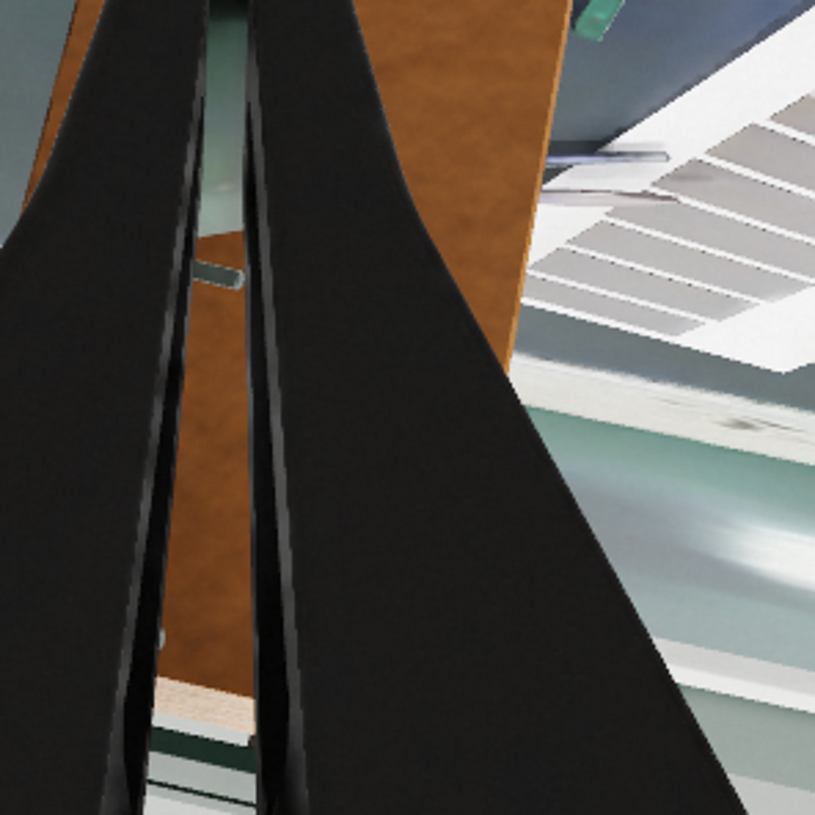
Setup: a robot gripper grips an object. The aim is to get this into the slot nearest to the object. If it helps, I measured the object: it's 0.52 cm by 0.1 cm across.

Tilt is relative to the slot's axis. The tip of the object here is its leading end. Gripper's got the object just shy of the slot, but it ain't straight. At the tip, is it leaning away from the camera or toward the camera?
Toward
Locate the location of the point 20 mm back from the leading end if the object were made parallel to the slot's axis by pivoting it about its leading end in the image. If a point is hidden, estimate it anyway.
(243,159)
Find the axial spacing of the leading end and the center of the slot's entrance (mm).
16.1
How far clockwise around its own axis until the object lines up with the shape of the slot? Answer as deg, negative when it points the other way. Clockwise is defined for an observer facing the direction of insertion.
+23
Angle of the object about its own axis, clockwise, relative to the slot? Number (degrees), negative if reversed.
-23
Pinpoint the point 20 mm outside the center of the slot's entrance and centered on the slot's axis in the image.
(227,214)
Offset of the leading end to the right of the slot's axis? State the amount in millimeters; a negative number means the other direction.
-0.1
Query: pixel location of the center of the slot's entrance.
(209,273)
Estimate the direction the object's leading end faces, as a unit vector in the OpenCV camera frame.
[-0.01, 0.47, 0.88]
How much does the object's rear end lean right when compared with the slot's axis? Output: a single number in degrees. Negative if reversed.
-6
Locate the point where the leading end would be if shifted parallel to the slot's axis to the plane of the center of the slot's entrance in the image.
(208,274)
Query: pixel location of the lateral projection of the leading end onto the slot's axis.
(224,227)
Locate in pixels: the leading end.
(222,227)
